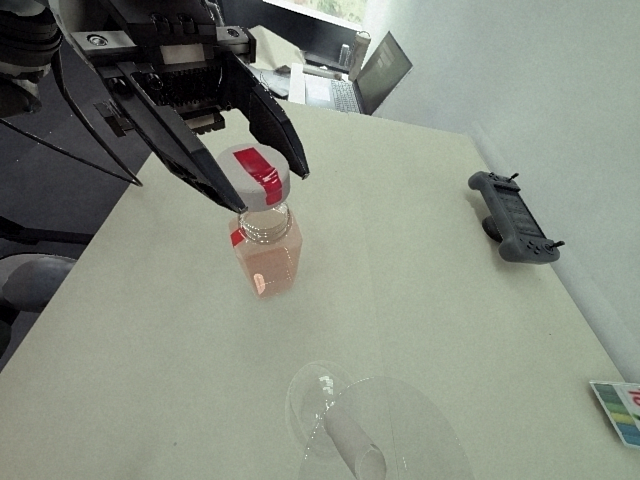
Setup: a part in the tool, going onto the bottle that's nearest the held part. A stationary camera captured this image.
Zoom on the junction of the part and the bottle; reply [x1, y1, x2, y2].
[180, 130, 310, 260]
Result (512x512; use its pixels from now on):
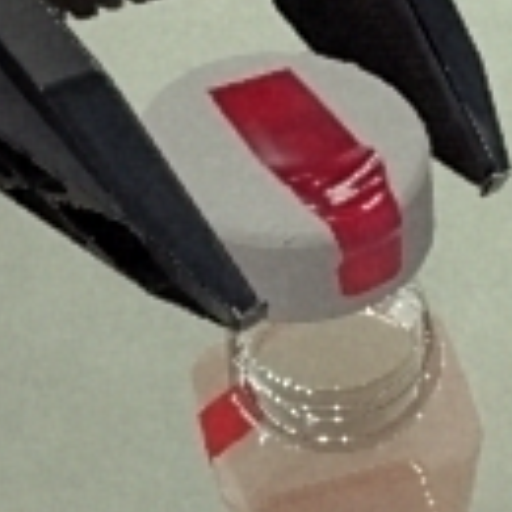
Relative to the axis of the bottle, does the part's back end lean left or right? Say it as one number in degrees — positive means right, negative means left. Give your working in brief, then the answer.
Leading end at (299, 217)
10 mm back along its center line: (291, 164)
If it were straight, that would be at (292, 164)
The difference has a component of 0.3 px left
At about 7.55 px/mm, that's 0.3 / 7.55 = 0.0 mm
Its back end leans asin(0.0 / 10) = 0° that way
Final answer: 0
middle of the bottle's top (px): (331, 311)
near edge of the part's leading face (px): (312, 323)
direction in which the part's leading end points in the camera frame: [-0.17, 0.50, 0.85]
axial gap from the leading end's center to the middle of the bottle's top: 24.2 mm
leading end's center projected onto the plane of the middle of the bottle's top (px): (314, 317)
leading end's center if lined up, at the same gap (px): (320, 211)
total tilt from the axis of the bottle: 1 degree
